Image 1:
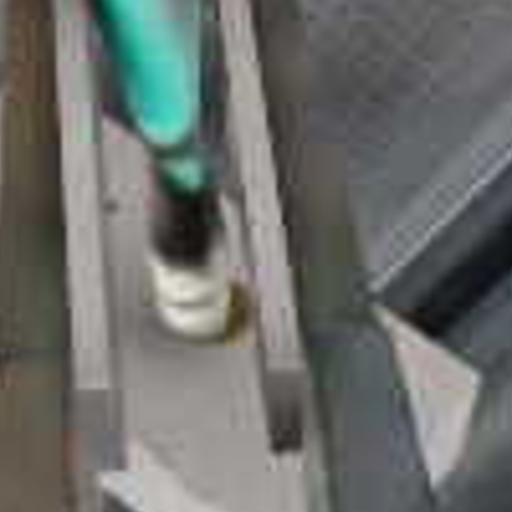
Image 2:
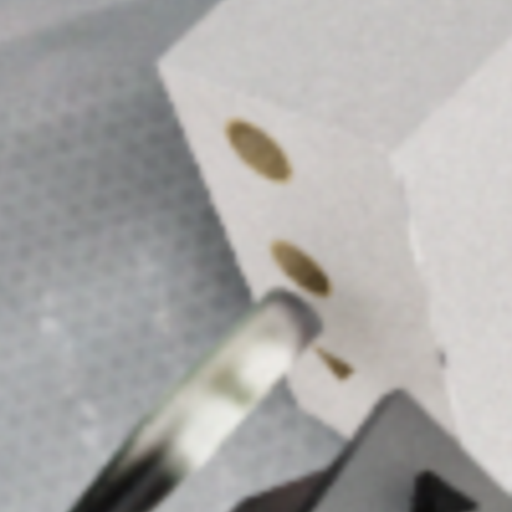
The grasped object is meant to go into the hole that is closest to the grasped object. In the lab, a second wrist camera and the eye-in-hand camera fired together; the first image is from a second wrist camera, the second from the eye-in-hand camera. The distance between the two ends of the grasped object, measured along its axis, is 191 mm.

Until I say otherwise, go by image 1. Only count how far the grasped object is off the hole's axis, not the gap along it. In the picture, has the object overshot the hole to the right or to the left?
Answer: It has overshot to the left.
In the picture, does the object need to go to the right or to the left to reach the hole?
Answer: It needs to go to the right.
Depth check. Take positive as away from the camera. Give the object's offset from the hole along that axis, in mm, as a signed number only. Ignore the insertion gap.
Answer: -4.1
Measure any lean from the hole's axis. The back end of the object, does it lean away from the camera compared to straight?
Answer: No
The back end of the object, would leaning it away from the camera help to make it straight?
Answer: Yes
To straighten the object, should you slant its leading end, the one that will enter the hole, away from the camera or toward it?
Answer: toward
